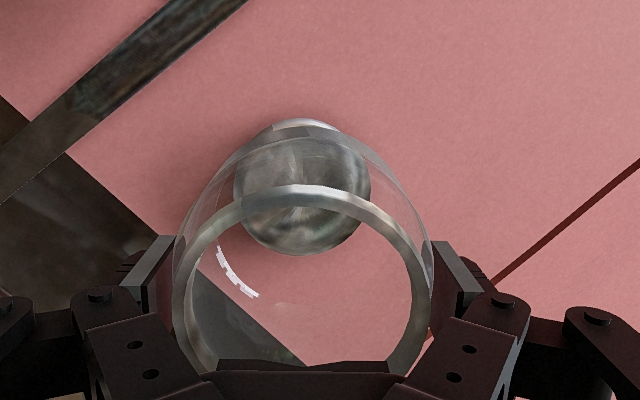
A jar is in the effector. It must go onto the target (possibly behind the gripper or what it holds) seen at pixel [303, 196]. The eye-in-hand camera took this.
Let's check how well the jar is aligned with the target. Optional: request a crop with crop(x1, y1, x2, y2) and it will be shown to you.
crop(150, 110, 410, 370)
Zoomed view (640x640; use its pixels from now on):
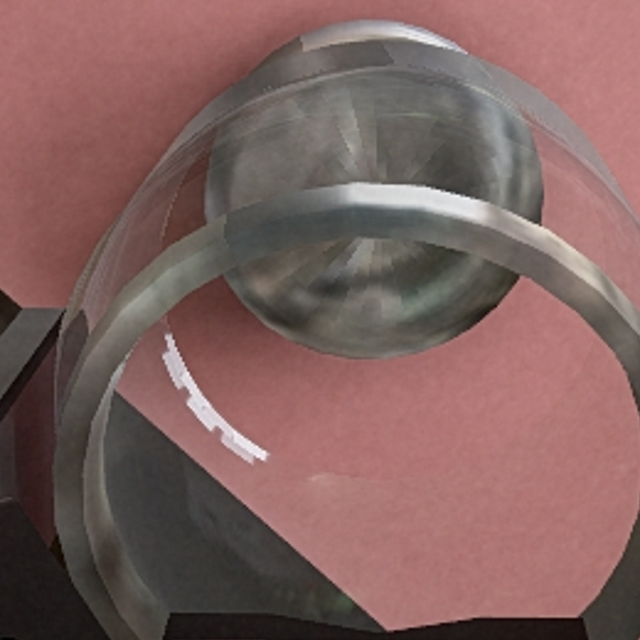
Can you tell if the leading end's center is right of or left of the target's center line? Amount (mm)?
2.1 mm left
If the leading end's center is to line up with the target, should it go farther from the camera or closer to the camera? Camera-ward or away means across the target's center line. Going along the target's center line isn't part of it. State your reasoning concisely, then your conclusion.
Leading end at [384, 283], target at [378, 212]
Gap along the axis ≈ 57.5 mm
Pushed straight on, it lands at [358, 177]
Its miss has a component of 38.7 px closer to the camera
Scale that way ≈ 4.76 px/mm
Offset = 38.7 / 4.76 = 8.1 mm
=> farther
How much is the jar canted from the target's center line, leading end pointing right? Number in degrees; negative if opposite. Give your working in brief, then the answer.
Leading end at [384, 283]
50 mm back along its center line: [375, 446]
If it were straight, that would be at [424, 446]
The difference has a component of 46.6 px left
At about 8.89 px/mm, that's 46.6 / 8.89 = 5.2 mm
Its back end leans asin(5.2 / 50) = 6° that way, so its leading end points right
=> 6
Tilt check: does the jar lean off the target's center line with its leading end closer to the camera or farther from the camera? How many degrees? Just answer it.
2° farther
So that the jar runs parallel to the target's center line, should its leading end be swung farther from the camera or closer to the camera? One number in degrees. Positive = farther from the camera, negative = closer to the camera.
-2
